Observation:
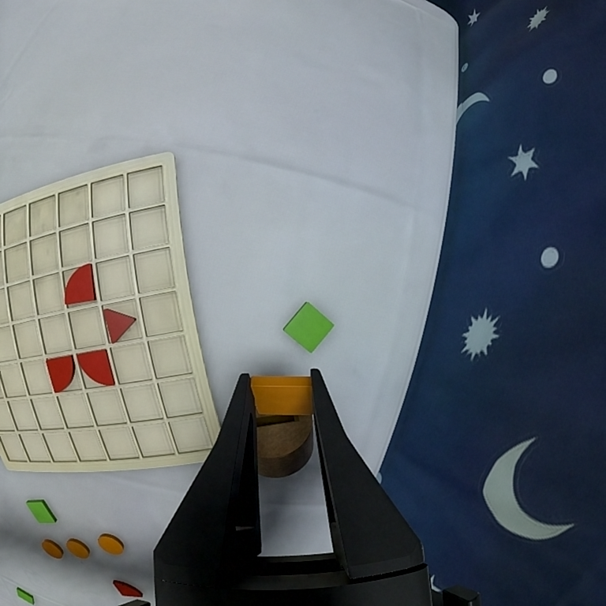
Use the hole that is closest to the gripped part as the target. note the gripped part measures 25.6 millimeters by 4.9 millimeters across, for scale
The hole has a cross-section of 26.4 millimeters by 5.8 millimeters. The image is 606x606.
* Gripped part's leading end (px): (286, 410)
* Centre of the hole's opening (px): (270, 420)
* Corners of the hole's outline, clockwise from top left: (246, 419), (293, 412), (294, 421), (247, 428)
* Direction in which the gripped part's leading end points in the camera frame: [0.04, 0.73, 0.69]
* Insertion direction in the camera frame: [0.04, 0.79, 0.61]
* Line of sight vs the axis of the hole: 32 deg
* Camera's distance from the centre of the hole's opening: 17.7 cm
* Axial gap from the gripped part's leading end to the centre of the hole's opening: 27 mm
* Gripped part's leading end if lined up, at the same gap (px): (263, 392)
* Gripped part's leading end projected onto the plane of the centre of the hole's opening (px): (290, 436)

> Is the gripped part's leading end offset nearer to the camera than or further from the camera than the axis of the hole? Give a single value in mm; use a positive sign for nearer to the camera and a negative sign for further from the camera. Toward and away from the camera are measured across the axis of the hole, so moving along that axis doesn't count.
13

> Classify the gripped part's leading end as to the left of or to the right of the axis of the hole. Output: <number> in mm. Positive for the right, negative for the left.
9

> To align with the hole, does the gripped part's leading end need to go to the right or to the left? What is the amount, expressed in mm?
9 mm left

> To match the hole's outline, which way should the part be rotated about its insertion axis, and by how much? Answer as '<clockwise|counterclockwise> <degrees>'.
counterclockwise 12

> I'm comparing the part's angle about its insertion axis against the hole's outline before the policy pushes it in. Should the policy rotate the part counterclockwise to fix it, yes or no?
Yes.

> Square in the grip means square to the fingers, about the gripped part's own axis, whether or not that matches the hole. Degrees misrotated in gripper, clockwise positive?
+5°
